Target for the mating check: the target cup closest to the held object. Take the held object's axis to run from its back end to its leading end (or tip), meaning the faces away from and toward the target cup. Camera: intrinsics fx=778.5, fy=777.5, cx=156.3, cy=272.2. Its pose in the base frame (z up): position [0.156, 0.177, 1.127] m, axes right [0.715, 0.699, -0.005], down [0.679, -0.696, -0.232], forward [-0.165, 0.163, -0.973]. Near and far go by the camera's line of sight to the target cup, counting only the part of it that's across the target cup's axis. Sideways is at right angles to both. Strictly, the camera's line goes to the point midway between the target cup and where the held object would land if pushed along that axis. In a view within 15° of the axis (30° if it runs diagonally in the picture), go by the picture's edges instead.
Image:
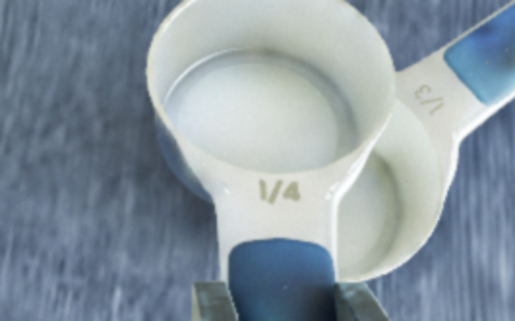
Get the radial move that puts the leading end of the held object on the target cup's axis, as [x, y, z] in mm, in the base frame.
[21.3, 13.0, 0.0]
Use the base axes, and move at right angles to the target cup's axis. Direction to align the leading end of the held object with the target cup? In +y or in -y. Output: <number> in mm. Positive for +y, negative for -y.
13.0
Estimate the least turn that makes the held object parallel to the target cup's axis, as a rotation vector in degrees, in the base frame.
[9, 6, 0]
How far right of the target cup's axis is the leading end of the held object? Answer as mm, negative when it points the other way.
-24.4
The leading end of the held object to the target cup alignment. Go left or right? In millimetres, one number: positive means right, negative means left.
24.4
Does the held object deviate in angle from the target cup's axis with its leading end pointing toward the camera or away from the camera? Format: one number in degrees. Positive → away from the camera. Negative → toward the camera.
-10
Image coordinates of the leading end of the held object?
(257, 129)
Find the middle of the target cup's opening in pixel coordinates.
(333, 173)
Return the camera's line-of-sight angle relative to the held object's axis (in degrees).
35°
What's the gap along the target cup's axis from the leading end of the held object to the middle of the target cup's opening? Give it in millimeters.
18.4 mm
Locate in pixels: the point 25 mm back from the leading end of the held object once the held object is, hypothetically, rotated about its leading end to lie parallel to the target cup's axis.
(269, 87)
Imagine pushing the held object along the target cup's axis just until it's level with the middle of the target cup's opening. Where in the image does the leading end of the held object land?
(249, 155)
